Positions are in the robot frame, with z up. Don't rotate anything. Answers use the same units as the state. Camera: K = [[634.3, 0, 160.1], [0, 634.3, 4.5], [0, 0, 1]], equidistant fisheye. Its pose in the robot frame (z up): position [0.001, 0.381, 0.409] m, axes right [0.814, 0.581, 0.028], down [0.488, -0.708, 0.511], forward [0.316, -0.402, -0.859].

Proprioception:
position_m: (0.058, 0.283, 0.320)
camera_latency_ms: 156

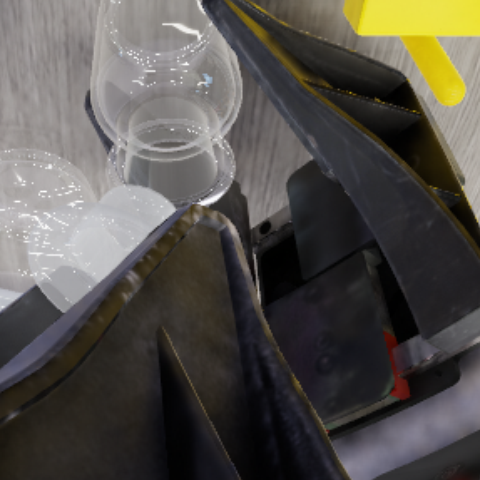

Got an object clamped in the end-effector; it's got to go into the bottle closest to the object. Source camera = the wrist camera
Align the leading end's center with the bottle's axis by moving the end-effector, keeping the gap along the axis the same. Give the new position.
(0.063, 0.289, 0.320)

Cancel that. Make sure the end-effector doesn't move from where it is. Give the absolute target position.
(0.058, 0.283, 0.320)
